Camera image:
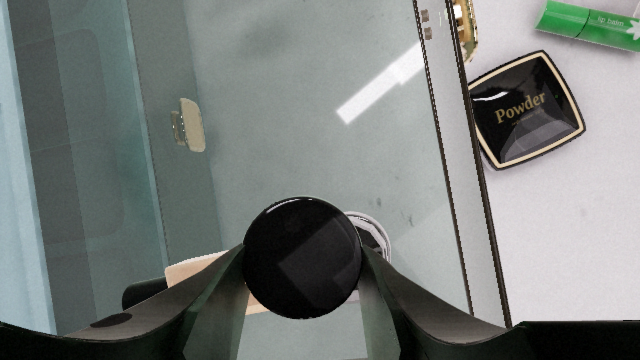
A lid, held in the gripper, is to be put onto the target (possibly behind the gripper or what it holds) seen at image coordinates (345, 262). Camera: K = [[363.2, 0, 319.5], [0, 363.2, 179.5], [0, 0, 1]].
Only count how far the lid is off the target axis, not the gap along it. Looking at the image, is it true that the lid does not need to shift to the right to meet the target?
No

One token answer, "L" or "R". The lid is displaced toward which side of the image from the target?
L

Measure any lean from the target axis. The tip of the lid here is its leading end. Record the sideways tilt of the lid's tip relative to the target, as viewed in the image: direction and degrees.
Left, 11°

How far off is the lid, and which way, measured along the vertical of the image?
9 mm toward the top

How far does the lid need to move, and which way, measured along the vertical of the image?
9 mm toward the bottom

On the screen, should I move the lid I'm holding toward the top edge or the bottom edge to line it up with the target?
bottom
